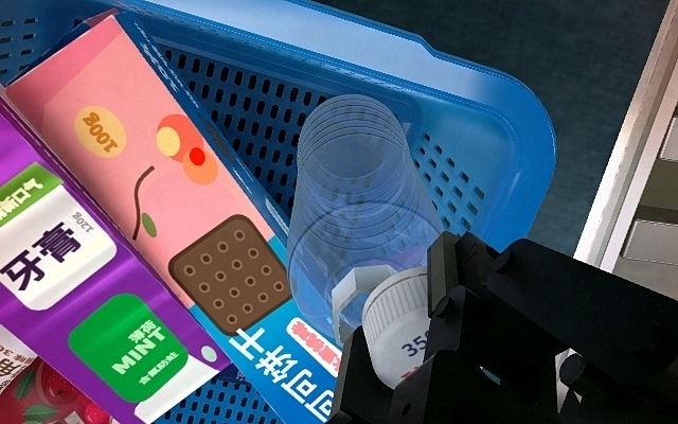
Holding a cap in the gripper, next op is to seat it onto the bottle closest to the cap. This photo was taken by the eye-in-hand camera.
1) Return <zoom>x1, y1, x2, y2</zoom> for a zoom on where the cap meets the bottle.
<zoom>240, 114, 550, 424</zoom>
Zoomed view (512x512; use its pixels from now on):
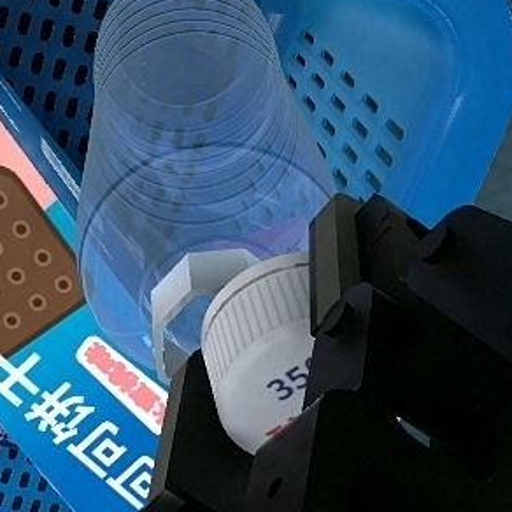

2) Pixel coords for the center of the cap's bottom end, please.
(296, 326)

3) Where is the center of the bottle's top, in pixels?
(226, 347)

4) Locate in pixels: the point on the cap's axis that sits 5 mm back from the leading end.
(302, 346)

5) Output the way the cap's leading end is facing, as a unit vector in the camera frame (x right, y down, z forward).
[-0.13, -0.55, 0.82]

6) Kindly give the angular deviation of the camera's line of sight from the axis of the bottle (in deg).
34°

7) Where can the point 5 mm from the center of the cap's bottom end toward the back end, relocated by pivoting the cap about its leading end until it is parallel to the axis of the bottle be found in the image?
(300, 342)

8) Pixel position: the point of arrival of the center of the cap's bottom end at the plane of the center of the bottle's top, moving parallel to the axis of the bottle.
(289, 300)

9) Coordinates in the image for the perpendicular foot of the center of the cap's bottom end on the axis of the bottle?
(229, 374)

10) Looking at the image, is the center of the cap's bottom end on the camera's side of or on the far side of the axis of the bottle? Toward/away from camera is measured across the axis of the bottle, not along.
Camera's side

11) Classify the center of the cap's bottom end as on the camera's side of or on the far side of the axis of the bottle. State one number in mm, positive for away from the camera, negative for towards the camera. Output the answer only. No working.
-7.2

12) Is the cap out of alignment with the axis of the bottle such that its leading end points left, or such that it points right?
Left

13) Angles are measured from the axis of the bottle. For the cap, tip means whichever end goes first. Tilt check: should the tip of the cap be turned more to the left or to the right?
right

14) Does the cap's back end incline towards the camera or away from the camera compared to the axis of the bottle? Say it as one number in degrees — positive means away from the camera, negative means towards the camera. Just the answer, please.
11
